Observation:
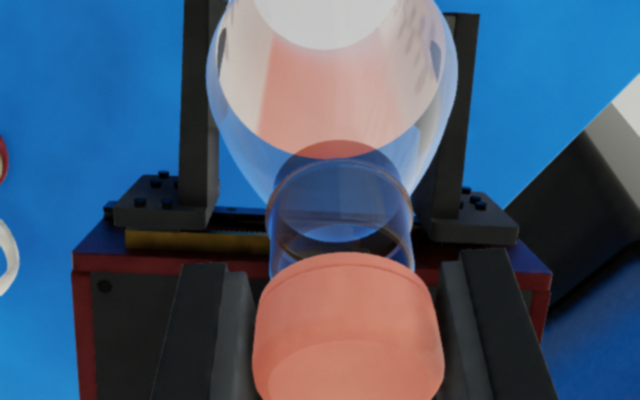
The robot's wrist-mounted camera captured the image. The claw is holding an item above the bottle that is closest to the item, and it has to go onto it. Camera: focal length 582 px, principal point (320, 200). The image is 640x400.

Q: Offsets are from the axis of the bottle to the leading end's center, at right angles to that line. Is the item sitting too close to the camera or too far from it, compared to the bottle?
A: Too far
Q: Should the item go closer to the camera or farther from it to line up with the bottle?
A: Closer
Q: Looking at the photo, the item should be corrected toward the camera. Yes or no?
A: Yes
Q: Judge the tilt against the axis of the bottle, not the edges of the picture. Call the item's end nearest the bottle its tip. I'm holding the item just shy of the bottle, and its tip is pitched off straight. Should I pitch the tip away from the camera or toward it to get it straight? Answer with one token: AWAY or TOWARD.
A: AWAY
